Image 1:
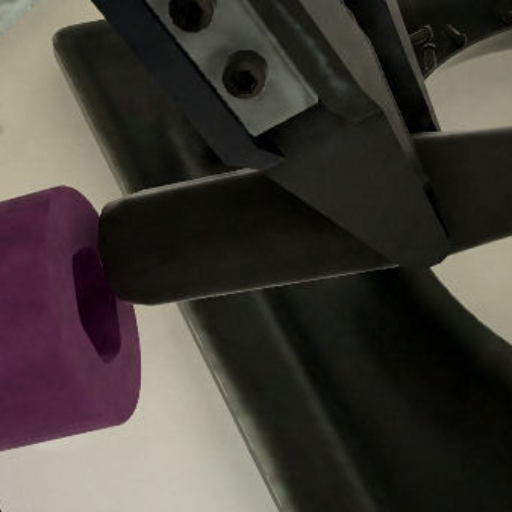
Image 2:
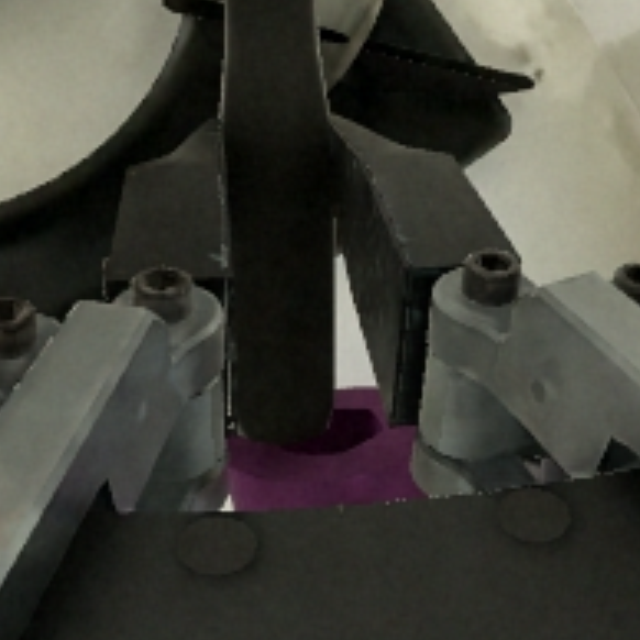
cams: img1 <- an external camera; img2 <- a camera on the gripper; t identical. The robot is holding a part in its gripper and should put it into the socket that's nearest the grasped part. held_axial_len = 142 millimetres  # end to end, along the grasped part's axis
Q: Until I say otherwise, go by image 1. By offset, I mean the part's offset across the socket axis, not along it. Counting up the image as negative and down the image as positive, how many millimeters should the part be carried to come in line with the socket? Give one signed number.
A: +7.0 mm
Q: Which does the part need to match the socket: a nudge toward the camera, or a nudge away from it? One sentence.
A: It needs a nudge toward the camera.
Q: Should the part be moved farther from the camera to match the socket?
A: No
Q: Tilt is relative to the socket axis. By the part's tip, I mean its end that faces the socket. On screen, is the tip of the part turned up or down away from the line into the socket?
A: up
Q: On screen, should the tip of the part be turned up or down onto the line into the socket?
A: down
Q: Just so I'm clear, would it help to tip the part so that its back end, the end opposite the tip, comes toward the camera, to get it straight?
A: No
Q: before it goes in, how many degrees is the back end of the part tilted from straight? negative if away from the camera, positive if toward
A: +7°
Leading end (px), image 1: (113, 254)
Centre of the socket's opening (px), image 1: (97, 304)
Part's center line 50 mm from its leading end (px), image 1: (425, 196)
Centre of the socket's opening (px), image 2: (328, 430)
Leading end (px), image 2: (281, 430)
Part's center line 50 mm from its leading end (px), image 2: (274, 137)
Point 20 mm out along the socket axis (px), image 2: (312, 324)
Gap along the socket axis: 2.9 mm
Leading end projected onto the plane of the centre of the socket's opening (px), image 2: (283, 445)
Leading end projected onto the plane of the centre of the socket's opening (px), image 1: (96, 258)
